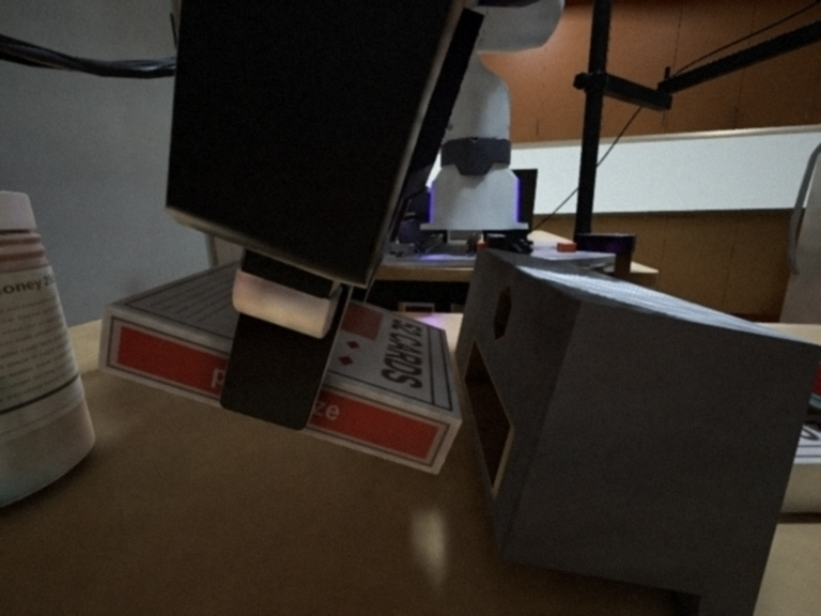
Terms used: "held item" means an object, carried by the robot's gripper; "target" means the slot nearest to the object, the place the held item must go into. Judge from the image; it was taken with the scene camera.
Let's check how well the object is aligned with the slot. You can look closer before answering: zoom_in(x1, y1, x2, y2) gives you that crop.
zoom_in(120, 100, 630, 610)
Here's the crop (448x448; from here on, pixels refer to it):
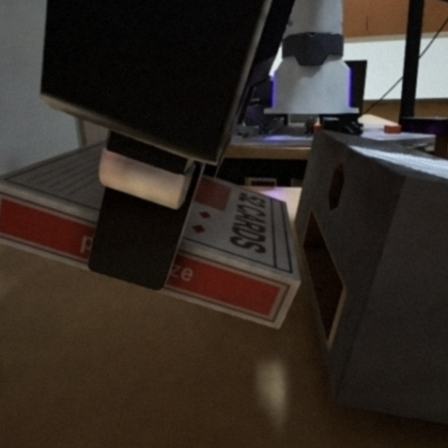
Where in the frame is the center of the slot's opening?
[317, 260]
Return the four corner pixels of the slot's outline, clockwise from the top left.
[311, 209], [343, 286], [327, 343], [303, 245]
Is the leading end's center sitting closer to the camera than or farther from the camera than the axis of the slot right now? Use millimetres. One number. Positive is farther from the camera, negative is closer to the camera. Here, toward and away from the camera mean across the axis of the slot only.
2
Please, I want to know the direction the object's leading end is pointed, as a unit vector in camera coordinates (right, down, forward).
[0.94, 0.32, 0.07]
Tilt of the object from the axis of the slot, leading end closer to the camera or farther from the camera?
Farther
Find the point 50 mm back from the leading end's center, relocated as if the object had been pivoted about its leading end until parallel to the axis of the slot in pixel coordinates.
[157, 228]
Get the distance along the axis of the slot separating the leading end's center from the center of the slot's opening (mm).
13 mm
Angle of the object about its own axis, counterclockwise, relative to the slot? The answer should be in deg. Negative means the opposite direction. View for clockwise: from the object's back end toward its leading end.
-3
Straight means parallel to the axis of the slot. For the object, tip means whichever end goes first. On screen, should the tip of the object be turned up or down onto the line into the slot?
up
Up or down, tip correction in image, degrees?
Up 8°
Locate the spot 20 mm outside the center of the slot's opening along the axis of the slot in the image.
[266, 250]
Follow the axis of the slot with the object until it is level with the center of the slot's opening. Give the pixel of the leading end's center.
[316, 257]
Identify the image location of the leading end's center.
[283, 251]
